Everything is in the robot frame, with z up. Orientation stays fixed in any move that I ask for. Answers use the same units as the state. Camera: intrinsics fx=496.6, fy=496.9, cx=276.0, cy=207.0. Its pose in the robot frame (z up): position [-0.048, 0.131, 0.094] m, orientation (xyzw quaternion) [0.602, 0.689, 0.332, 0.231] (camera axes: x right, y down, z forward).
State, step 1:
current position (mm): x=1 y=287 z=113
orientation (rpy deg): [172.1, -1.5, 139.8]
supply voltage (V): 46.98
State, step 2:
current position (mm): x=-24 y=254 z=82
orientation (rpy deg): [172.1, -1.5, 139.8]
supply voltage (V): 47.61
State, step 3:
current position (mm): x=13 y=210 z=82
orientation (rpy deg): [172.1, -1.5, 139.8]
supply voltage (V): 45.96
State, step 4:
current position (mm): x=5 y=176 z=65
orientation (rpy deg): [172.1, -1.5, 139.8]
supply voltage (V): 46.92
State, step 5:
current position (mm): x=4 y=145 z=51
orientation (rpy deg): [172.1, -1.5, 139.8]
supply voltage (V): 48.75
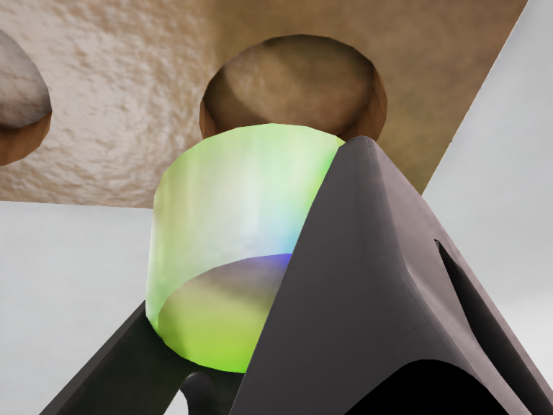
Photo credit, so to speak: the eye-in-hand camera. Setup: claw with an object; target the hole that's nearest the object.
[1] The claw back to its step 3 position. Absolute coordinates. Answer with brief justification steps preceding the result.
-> Now at x=4 y=145 z=51
Move by x=9 y=65 z=31
x: 4 + 9 = 13
y: 145 + 65 = 210
z: 51 + 31 = 82
So: x=13 y=210 z=82
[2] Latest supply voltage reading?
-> 48.75 V
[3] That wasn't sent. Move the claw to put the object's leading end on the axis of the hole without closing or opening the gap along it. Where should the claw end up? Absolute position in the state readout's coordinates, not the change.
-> x=4 y=151 z=51
